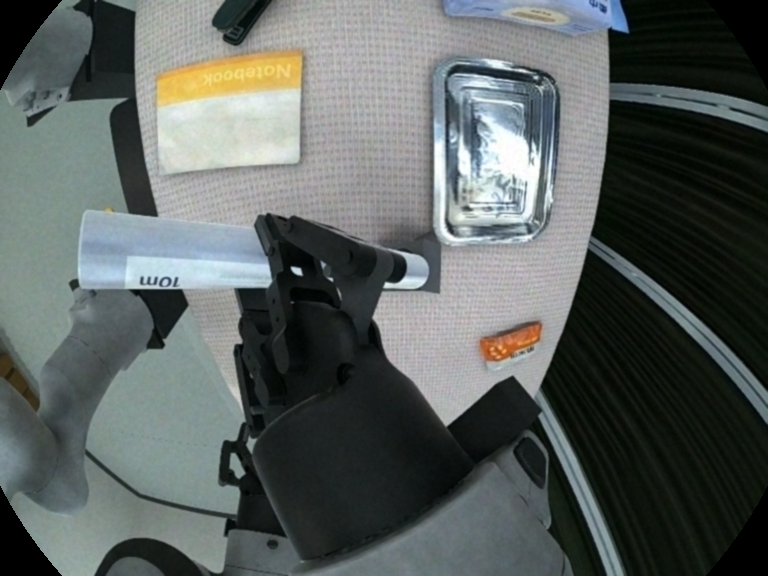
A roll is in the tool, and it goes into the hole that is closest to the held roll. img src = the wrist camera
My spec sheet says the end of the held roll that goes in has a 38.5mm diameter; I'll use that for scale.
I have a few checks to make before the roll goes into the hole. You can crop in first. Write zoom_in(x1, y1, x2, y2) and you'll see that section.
zoom_in(370, 220, 470, 320)
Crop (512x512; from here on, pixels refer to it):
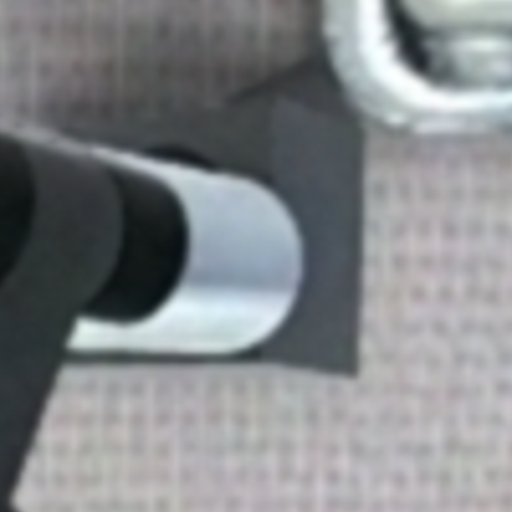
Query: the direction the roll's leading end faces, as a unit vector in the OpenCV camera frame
[0.59, 0.00, 0.81]
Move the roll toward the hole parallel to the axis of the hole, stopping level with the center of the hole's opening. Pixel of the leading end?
(236, 266)
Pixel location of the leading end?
(227, 264)
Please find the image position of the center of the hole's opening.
(159, 228)
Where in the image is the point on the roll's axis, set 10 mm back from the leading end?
(204, 262)
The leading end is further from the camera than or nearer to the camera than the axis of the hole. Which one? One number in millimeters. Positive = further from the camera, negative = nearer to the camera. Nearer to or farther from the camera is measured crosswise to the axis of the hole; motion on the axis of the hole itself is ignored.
-24.9
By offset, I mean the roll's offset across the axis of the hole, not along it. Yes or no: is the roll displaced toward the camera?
Yes
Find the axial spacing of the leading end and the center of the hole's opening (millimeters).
3.3
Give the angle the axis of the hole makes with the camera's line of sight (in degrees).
41
